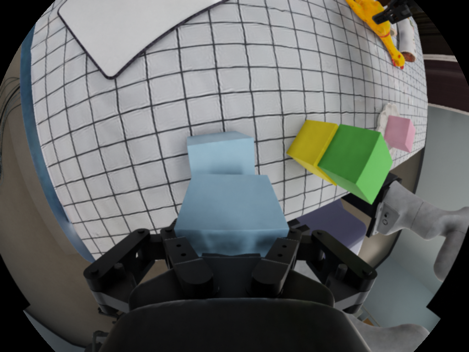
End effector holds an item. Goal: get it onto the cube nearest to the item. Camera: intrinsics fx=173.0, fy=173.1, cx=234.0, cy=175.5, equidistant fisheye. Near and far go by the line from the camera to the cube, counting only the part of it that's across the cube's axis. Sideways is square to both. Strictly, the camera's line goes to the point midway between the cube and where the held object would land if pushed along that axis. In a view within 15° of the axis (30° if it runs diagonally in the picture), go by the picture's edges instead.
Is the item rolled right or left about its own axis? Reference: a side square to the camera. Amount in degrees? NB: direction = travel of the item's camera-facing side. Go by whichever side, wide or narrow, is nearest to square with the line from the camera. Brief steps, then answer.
Across its leading end, its midline runs from [195, 204] to [263, 204]
Square to the camera, that would run from [195, 205] to [263, 203]
So it's rolled about 2° right
=> 2° right

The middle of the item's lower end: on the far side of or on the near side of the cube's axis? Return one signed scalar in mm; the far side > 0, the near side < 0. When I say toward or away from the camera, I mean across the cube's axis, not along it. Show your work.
Leading end at [229, 204], cube at [224, 173]
Gap along the axis ≈ 23.3 mm
Pushed straight on, it lands at [224, 194]
Its miss has a component of 18.6 px to the far side
Scale that way ≈ 0.82 px/mm
Offset = 18.6 / 0.82 = 22.7 mm
=> 22.7

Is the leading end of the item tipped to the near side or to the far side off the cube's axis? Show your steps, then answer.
Leading end at [229, 204]
50 mm back along its center line: [230, 243]
If it were straight, that would be at [244, 235]
The difference has a component of 1.3 px to the far side
At about 0.91 px/mm, that's 1.3 / 0.91 = 1.4 mm
Its back end leans asin(1.4 / 50) = 2° that way, so its leading end points to the near side
=> Near side

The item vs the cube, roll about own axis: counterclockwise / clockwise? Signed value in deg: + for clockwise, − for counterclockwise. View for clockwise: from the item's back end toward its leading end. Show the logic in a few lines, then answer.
Across its leading end, its midline runs from [195, 204] to [263, 204]
Matched to the cube, that would run from [195, 206] to [263, 202]
So it's rolled about 5° clockwise
=> 5

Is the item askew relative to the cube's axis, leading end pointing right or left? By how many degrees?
15° right

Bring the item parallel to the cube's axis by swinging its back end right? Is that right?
Yes

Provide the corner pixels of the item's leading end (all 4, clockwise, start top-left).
[192, 173], [267, 174], [259, 228], [198, 228]

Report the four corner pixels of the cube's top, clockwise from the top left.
[186, 145], [254, 137], [256, 196], [196, 207]

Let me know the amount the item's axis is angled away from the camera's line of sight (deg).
38

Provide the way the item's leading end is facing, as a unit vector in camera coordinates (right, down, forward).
[-0.04, -0.48, 0.88]

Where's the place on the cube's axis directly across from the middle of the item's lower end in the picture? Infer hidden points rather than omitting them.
[229, 181]
